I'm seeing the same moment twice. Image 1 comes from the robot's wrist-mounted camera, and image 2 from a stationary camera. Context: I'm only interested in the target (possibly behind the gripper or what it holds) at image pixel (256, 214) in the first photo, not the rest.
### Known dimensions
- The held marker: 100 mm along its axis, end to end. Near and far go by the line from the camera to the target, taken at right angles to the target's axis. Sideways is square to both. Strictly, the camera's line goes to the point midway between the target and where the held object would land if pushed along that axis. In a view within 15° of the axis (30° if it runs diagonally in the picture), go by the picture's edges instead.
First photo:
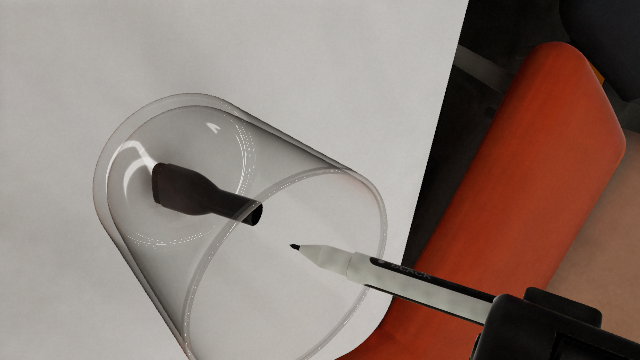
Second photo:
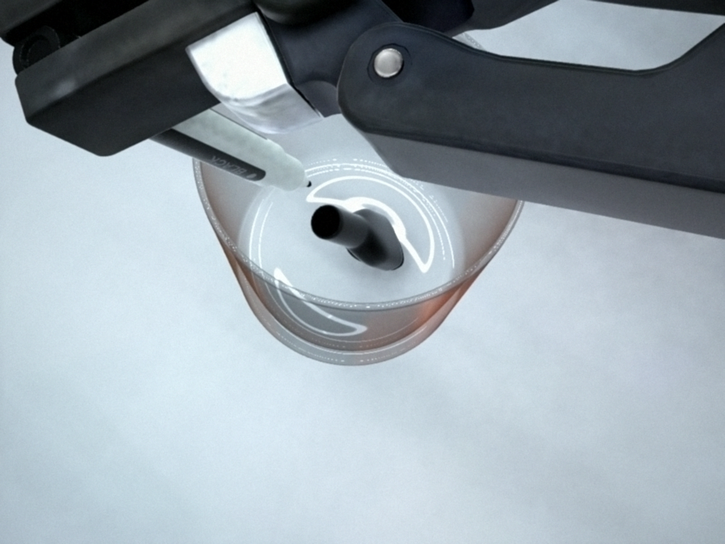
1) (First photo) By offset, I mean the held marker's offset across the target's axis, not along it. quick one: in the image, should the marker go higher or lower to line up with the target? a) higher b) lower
a
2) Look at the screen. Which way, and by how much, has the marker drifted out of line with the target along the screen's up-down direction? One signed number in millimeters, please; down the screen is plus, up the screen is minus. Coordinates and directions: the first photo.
+7.5 mm
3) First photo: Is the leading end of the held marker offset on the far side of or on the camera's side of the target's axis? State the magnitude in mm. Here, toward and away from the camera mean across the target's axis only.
Camera's side, 2.7 mm
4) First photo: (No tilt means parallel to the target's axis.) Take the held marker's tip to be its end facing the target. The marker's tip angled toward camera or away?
away
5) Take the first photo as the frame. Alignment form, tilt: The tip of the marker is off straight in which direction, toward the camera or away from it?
The tip is off straight by 4° away from the camera.
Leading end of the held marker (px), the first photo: (288, 244)
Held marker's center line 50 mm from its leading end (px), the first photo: (418, 287)
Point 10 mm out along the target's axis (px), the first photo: (279, 221)
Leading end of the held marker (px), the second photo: (311, 185)
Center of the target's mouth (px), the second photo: (325, 221)
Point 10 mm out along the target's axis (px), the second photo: (309, 215)
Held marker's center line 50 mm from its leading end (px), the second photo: (213, 138)
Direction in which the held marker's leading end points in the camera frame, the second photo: [0.35, 0.09, 0.93]
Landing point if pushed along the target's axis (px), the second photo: (339, 197)
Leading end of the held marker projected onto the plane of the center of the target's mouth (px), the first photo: (248, 231)
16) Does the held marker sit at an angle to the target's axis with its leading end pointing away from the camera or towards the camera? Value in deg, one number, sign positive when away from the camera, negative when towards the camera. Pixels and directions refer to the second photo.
4
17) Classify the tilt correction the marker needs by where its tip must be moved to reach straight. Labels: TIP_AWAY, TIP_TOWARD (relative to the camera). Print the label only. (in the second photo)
TIP_TOWARD
